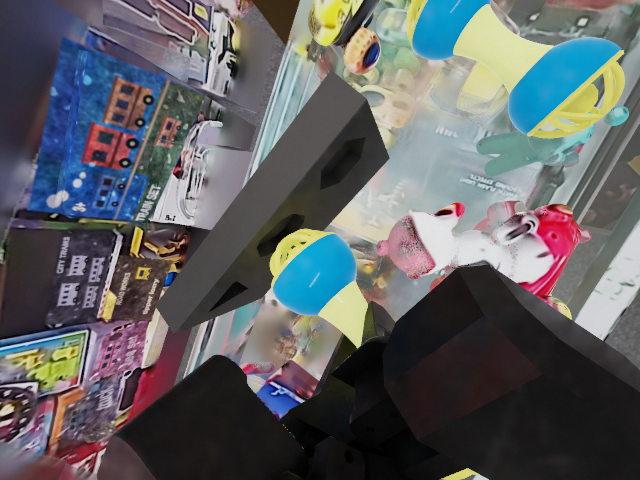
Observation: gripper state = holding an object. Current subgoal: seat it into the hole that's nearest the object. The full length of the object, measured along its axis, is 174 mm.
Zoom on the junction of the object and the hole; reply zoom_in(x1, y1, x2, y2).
zoom_in(180, 160, 370, 350)
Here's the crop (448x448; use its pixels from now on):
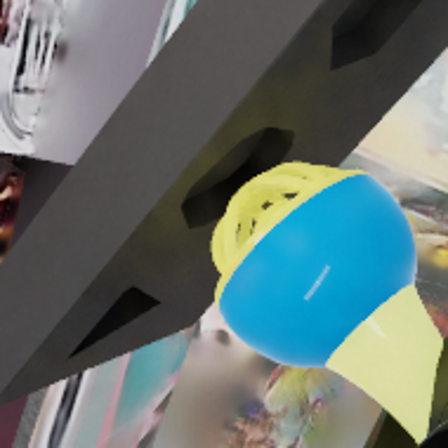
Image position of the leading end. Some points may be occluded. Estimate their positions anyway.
(250, 191)
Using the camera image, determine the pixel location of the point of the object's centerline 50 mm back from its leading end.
(353, 305)
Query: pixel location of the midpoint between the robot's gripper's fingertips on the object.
(433, 374)
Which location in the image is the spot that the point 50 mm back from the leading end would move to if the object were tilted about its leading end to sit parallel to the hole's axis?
(354, 307)
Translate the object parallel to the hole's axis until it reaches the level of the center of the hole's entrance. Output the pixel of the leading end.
(228, 166)
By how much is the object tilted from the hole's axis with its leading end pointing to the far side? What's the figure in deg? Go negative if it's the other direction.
5
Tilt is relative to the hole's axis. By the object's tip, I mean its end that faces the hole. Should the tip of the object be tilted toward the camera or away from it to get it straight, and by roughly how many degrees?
Toward the camera, 5°
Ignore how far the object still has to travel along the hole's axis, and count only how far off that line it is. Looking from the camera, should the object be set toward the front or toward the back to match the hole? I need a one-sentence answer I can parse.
It should be set toward the back.
